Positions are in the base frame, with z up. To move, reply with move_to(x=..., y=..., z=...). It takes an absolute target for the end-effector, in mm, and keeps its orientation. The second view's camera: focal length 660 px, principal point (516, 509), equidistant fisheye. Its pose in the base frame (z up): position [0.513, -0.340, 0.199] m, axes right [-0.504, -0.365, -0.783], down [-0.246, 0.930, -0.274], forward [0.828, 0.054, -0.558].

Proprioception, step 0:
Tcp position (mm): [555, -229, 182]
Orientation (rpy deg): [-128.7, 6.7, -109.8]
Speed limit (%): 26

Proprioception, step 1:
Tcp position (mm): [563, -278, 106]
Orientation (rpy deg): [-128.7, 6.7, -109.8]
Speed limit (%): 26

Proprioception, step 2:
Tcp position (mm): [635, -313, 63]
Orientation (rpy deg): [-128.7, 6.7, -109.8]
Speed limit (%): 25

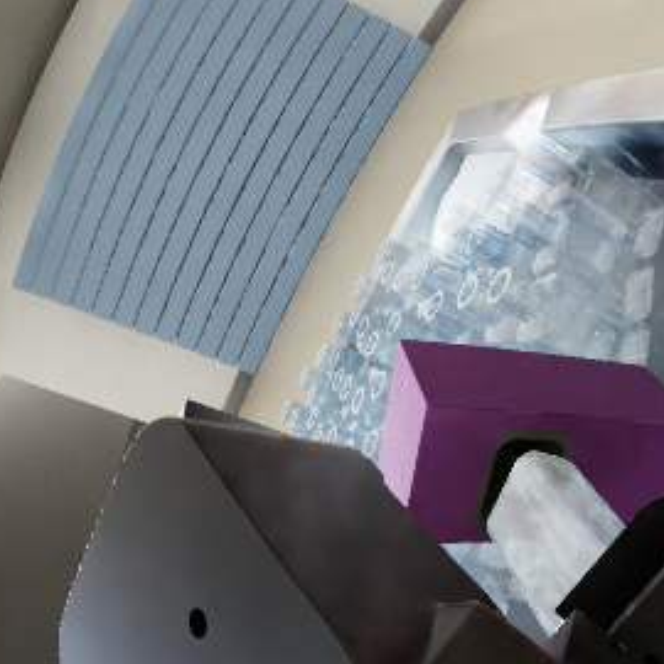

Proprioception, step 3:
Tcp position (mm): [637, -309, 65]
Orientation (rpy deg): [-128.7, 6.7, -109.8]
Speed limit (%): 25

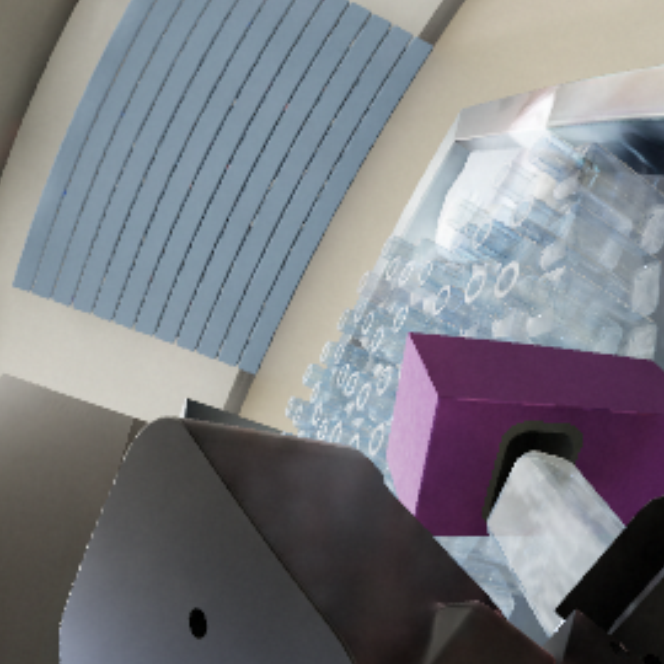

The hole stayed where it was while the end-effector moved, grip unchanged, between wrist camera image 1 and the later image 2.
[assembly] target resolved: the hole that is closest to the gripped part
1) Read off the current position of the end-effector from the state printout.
[637, -309, 65]
